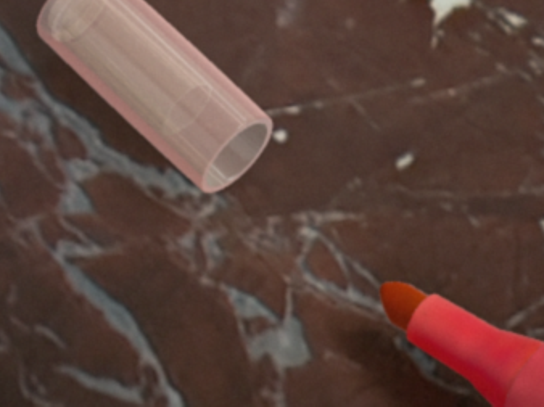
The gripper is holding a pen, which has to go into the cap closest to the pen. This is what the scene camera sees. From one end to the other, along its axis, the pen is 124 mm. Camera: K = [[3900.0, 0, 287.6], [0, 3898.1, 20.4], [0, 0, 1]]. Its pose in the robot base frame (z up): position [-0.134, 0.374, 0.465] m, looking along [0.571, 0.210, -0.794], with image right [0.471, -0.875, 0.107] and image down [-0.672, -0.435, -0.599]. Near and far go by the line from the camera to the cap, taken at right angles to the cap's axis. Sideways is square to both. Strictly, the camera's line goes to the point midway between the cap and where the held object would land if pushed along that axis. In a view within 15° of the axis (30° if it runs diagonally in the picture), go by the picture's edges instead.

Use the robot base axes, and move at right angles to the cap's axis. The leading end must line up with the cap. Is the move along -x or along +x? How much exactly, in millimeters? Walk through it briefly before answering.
Move toward the bottom of the picture ≈ -0.3 mm, along [-0.83, 0.27, -0.48]
Move to the far side ≈ -0.1 mm, along [0.46, -0.15, -0.87]
x: -0.3 × -0.83 + -0.1 × 0.46 = 0.2 mm
So: +x, 0.2 mm

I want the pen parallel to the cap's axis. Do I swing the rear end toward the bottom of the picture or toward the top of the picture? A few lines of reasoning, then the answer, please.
Leading end at [382, 293]
20 mm back along its center line: [496, 362]
If it were straight, that would be at [483, 386]
The difference has a component of 26.6 px toward the top of the picture
At about 7.21 px/mm, that's 26.6 / 7.21 = 3.7 mm
Its rear end leans asin(3.7 / 20) = 11° that way, so its leading end points toward the bottom of the picture
So: Down

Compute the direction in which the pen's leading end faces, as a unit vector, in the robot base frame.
[0.18, 0.97, -0.16]

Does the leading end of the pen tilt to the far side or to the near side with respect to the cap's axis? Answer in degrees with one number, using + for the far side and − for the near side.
5

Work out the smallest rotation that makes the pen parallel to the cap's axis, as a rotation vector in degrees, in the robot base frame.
[9, -3, -7]

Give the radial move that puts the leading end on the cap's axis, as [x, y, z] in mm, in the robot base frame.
[0.2, -0.1, 0.2]
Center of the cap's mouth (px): [237, 155]
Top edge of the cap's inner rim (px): [263, 126]
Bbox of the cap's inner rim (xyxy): [208, 124, 265, 185]
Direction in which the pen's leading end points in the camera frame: [-0.78, -0.45, 0.44]
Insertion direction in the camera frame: [-0.69, -0.62, 0.38]
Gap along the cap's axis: 30.3 mm
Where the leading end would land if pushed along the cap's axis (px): [235, 157]
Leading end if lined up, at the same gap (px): [384, 291]
